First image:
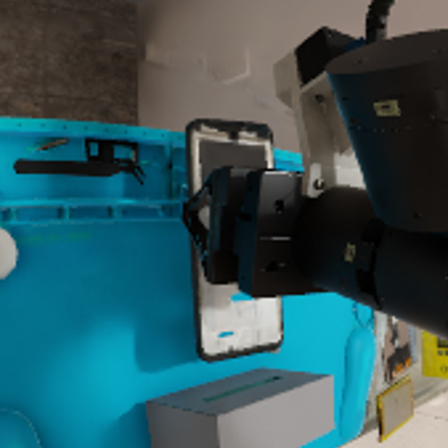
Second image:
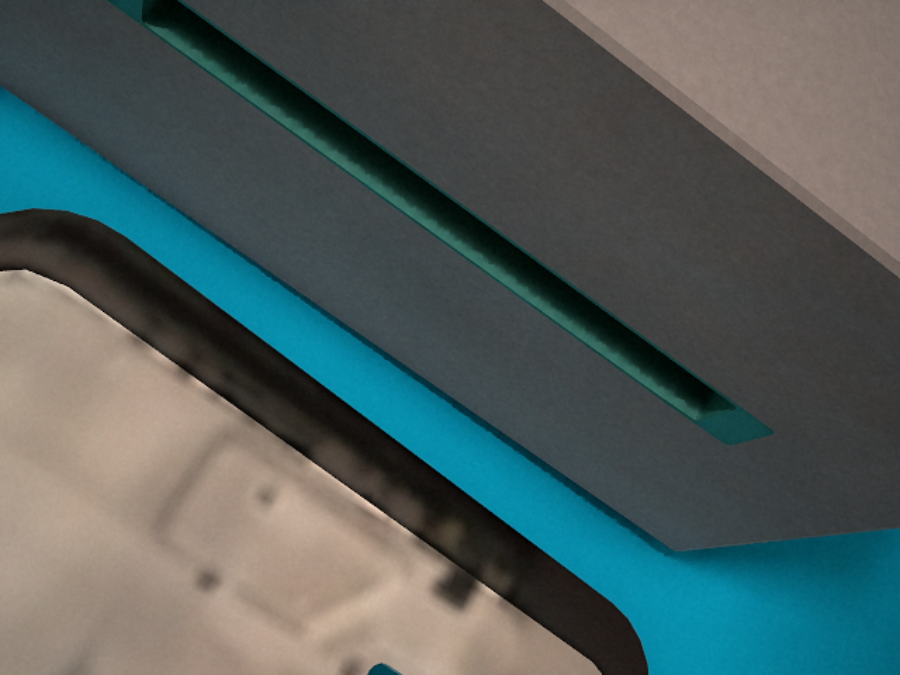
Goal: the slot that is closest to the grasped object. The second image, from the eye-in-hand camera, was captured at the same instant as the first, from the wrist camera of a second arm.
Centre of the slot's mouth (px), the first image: (245,387)
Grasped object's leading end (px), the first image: (243,355)
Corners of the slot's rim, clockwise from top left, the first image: (204,398), (273,377), (281,378), (212,400)
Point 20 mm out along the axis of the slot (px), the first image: (243,361)
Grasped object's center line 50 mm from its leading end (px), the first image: (238,285)
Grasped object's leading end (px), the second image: (379,440)
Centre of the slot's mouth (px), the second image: (444,219)
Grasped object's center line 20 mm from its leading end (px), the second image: (254,646)
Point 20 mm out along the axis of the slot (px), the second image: (345,371)
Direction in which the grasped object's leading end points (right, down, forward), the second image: [0.47, -0.78, 0.42]
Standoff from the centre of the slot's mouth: 25 mm
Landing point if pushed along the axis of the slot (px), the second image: (507,231)
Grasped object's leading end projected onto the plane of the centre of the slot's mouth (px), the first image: (245,390)
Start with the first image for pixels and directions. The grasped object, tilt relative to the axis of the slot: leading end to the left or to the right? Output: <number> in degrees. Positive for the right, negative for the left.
0
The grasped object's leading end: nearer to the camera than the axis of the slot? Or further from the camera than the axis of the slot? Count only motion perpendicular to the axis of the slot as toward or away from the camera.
Nearer
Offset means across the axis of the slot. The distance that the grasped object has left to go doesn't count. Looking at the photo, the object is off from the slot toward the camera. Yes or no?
Yes
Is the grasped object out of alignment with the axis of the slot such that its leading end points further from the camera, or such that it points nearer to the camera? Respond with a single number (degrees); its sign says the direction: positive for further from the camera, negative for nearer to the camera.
1
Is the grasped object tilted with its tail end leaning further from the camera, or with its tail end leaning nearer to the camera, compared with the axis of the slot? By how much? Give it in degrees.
Nearer, 1 degree
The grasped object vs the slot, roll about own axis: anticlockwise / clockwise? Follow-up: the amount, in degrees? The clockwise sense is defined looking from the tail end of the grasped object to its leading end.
Clockwise, 10 degrees
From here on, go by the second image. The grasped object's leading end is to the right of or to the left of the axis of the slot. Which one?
Right
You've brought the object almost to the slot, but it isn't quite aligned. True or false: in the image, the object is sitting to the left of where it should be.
False
